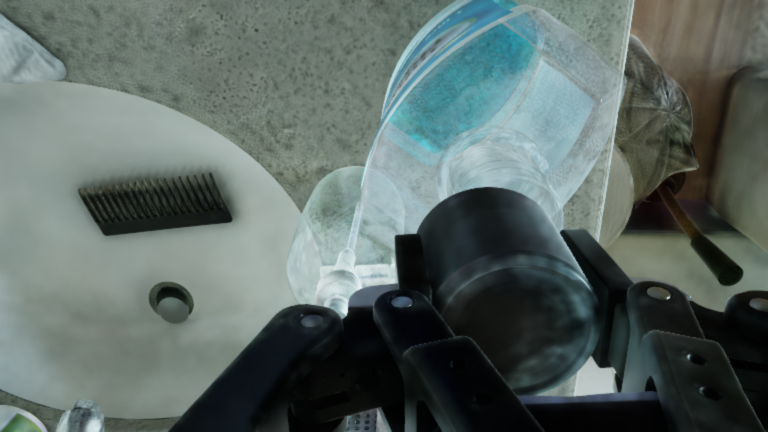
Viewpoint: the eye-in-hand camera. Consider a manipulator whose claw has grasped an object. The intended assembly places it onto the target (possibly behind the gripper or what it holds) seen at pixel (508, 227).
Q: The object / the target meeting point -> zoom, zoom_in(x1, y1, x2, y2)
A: zoom_in(370, 90, 630, 350)
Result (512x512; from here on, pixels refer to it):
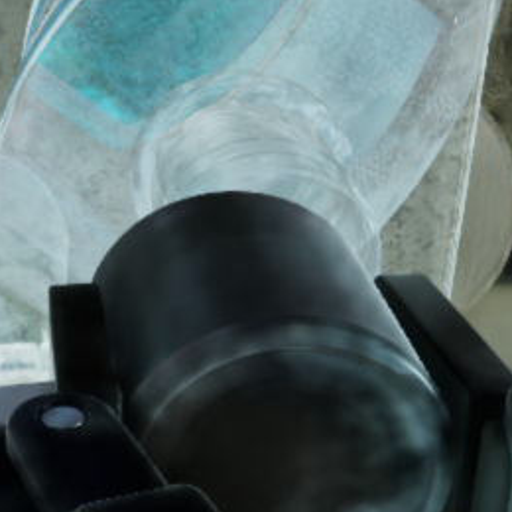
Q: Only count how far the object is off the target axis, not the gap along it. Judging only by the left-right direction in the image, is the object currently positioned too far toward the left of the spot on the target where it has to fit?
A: Yes
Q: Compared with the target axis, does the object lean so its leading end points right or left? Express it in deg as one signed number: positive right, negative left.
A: -4
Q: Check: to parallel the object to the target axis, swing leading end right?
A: Yes
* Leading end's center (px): (225, 319)
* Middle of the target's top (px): (271, 271)
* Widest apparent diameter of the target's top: 221 px
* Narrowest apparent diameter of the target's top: 191 px
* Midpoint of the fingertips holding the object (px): (228, 333)
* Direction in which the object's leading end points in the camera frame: [-0.01, -0.38, 0.92]
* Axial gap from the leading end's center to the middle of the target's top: 14.1 mm
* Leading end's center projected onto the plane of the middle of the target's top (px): (216, 278)
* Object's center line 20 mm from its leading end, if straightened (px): (241, 388)
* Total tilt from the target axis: 4°
